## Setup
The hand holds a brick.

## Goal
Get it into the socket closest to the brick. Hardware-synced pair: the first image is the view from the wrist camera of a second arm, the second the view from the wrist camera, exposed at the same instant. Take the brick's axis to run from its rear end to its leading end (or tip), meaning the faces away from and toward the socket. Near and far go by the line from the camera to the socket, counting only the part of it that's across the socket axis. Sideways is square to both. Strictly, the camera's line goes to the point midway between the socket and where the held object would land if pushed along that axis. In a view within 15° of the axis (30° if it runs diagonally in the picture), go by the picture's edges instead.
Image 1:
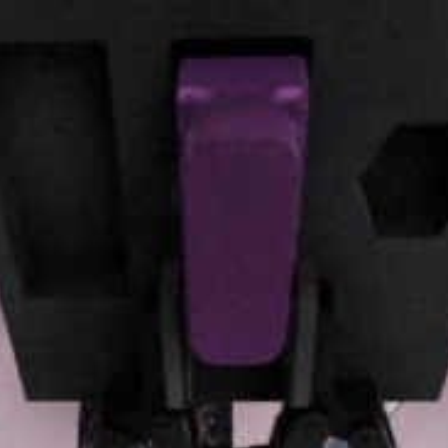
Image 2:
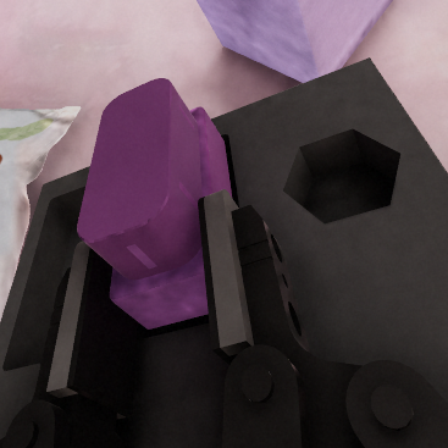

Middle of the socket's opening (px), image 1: (236, 186)
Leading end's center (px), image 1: (239, 193)
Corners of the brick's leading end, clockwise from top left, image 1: (179, 58), (306, 55), (286, 298), (188, 299)
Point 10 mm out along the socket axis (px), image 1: (236, 205)
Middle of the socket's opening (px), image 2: (189, 220)
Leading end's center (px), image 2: (190, 220)
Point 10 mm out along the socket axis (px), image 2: (175, 203)
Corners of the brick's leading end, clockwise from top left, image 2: (153, 166), (224, 138), (247, 304), (144, 331)
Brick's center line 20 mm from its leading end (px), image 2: (159, 182)
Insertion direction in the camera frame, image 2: [0.45, 0.67, 0.59]
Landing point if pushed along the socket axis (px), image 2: (192, 222)
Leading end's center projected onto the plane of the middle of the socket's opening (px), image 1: (239, 190)

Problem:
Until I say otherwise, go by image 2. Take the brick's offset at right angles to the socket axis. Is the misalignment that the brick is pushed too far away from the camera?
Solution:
No

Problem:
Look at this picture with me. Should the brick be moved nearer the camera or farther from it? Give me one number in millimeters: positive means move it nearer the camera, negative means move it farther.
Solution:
-1.6 mm

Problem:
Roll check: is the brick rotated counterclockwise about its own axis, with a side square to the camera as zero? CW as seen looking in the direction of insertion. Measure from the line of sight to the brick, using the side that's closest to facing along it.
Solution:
No

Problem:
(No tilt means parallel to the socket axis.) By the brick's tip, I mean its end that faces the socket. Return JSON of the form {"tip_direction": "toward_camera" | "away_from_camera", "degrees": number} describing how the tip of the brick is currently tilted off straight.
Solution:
{"tip_direction": "toward_camera", "degrees": 2}

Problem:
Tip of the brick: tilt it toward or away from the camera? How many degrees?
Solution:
Away, 2°

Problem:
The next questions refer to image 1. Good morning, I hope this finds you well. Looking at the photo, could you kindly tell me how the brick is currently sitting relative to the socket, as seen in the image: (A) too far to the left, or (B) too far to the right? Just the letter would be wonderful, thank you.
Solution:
B

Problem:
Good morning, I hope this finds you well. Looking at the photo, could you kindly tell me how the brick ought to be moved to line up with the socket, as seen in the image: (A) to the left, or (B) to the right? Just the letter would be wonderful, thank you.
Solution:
A
